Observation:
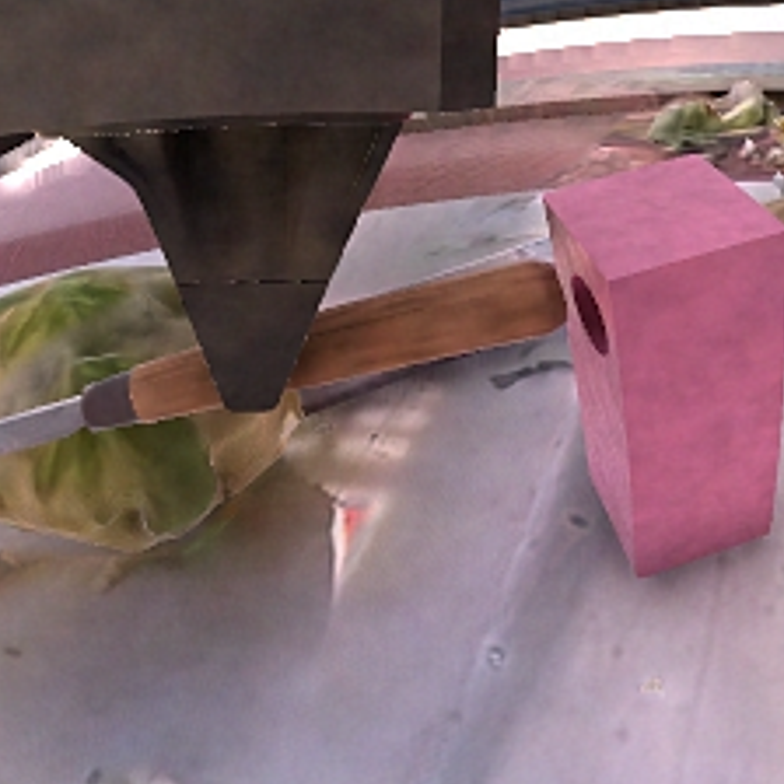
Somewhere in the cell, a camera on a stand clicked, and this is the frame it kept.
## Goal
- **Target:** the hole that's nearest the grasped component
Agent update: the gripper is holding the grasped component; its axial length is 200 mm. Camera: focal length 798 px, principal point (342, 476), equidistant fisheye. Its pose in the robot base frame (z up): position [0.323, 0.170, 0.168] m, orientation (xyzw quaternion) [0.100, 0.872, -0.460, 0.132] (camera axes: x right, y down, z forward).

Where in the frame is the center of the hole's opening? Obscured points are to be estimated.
(589, 314)
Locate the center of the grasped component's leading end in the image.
(560, 291)
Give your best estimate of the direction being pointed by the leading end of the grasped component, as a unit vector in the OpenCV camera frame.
[0.97, -0.23, -0.11]
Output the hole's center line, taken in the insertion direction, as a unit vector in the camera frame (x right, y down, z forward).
[0.95, -0.30, -0.14]
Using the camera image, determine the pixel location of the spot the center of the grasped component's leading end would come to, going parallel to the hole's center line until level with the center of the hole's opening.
(570, 288)
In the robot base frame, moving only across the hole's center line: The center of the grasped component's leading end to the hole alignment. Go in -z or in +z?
-z
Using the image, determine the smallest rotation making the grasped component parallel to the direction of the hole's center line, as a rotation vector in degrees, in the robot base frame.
[0, 5, 1]
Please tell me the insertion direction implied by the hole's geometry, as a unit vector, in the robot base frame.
[-1.00, 0.00, 0.00]
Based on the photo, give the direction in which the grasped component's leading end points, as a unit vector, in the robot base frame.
[-1.00, 0.01, -0.08]
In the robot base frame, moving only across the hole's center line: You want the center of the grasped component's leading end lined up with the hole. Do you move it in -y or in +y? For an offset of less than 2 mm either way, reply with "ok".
+y
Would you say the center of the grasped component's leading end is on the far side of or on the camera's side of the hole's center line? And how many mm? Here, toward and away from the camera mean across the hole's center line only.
Unclear from this view: probably between 5.0 mm to the far side and 20.0 mm to the far side. A closer look or another angle would help.
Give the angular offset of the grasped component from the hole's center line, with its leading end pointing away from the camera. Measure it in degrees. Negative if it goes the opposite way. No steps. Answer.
1
